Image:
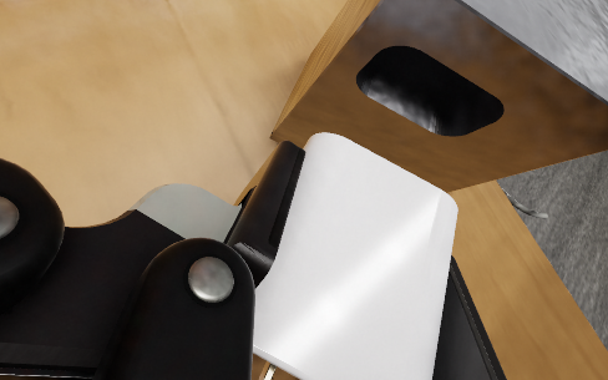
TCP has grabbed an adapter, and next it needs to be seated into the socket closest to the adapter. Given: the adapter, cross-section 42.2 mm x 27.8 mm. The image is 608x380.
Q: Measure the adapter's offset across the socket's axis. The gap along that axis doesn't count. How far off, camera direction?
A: 4.2 mm too far from the camera.
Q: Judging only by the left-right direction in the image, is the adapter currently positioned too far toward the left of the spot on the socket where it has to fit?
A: Yes
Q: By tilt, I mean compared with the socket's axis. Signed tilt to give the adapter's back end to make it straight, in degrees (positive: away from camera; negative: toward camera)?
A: +7°
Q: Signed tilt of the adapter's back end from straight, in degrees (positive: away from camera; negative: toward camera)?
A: -7°
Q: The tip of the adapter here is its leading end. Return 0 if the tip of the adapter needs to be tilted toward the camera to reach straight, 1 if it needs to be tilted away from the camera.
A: 0
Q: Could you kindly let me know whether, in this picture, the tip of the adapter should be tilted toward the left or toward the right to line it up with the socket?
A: The tip should be tilted toward the left.
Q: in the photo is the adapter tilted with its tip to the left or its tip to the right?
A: right
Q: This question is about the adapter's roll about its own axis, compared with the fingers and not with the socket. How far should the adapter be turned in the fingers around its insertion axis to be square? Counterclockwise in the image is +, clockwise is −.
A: -12°
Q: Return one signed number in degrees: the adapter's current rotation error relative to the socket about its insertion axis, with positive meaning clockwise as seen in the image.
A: -11
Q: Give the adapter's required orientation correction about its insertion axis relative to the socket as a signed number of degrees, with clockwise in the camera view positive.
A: 11°
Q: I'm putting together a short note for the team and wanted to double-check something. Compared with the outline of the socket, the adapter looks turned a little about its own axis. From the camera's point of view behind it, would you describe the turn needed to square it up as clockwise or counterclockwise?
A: Clockwise
